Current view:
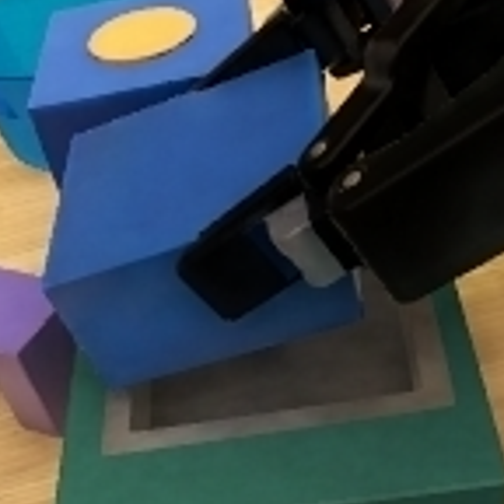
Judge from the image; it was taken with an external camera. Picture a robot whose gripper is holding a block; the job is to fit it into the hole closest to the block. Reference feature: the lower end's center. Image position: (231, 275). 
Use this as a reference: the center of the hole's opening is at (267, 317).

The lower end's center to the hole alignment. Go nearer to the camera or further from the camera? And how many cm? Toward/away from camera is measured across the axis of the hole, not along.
1.41 cm nearer
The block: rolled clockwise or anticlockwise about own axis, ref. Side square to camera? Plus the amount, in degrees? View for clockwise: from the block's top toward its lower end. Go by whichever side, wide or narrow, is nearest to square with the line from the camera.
14.2° clockwise
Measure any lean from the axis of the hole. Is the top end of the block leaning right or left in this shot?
Left.
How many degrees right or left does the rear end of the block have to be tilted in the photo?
9.5° right.
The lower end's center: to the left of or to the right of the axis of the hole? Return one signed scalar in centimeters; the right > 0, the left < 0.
-0.79
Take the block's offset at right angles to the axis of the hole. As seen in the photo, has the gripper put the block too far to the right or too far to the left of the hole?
It has put it too far to the left.
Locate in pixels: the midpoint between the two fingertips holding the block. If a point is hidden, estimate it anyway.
(182, 218)
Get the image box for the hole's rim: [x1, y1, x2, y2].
[127, 217, 425, 433]
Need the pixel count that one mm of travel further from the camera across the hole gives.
2.1
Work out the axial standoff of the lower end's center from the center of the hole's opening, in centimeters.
0.66
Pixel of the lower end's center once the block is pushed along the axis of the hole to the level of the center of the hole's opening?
(236, 294)
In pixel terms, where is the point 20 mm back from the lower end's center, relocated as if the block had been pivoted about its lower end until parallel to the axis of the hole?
(218, 214)
